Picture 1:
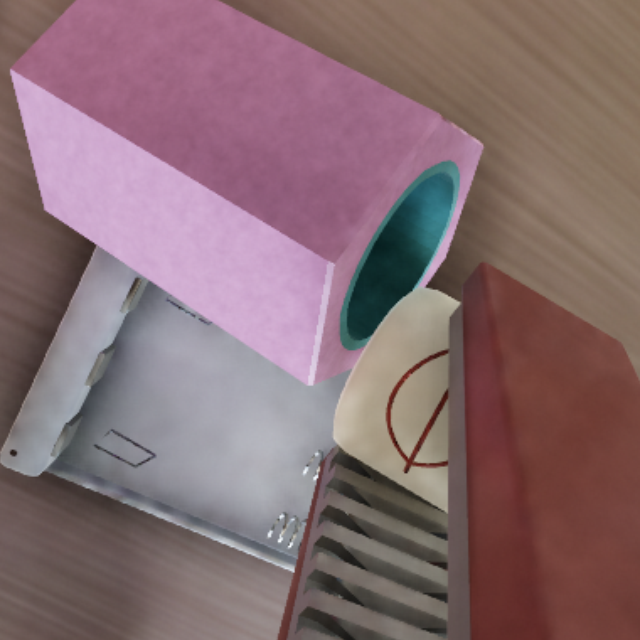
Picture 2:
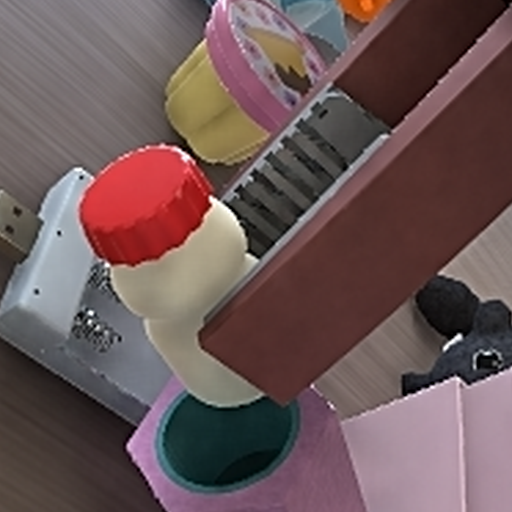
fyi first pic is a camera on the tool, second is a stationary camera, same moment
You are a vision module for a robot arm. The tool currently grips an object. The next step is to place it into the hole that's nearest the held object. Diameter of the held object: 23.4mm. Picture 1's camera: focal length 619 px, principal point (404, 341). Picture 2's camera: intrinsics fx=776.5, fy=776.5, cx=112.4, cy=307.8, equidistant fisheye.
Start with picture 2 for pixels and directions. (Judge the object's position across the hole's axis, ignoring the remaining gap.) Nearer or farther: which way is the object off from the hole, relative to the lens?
Farther
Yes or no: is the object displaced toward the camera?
No
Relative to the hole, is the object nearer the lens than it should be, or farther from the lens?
Farther
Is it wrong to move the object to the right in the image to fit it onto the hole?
Yes
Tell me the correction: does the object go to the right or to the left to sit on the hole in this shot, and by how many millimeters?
To the left, 8.2 millimeters
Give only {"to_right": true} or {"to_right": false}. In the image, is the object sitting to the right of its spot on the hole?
{"to_right": true}
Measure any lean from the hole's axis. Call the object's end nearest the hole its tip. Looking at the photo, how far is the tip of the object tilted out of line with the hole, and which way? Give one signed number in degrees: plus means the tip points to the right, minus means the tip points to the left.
5°
